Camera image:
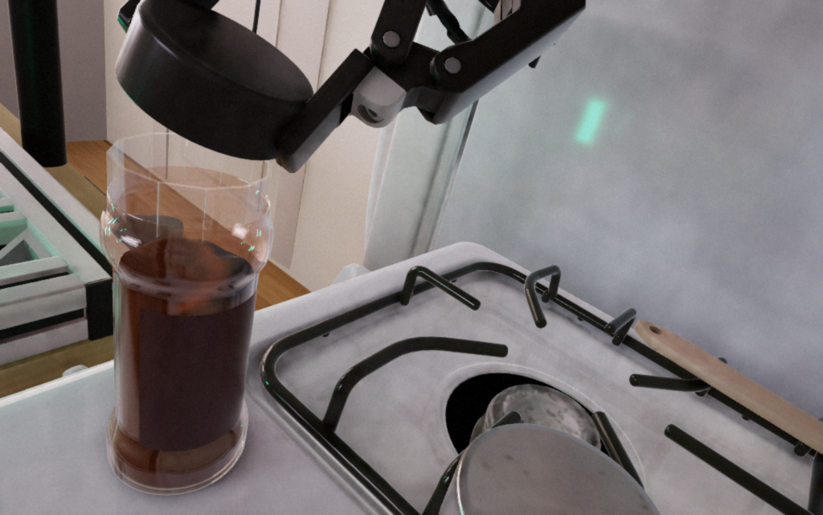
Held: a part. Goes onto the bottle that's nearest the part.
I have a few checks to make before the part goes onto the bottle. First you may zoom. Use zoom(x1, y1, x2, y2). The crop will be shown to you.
zoom(30, 0, 340, 310)
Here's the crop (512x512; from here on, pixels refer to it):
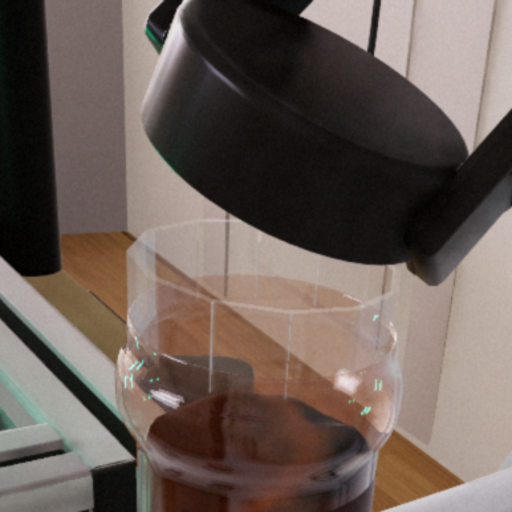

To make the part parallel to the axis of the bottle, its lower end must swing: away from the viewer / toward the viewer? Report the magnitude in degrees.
11 degrees toward

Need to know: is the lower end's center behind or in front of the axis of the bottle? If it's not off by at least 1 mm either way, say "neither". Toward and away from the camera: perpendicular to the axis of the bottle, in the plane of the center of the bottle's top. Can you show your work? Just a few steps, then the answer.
Lower end at (296, 175), bottle at (273, 261)
Gap along the axis ≈ 13.2 mm
Pushed straight on, it lands at (292, 246)
Its miss has a component of 17.0 px away from the viewer
Scale that way ≈ 1.93 px/mm
Offset = 17.0 / 1.93 = 8.8 mm
=> behind

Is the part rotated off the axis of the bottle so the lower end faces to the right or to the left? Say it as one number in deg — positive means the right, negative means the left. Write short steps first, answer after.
Lower end at (296, 175)
10 mm back along its center line: (319, 126)
If it were straight, that would be at (300, 117)
The difference has a component of 18.9 px to the right
At about 6.31 px/mm, that's 18.9 / 6.31 = 3.0 mm
Its top leans asin(3.0 / 10) = 17° that way, so its lower end points to the left
=> -17

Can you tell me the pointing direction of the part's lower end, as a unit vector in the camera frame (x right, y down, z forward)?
[-0.55, 0.70, 0.45]

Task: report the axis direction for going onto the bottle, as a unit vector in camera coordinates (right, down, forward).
[-0.24, 0.86, 0.45]
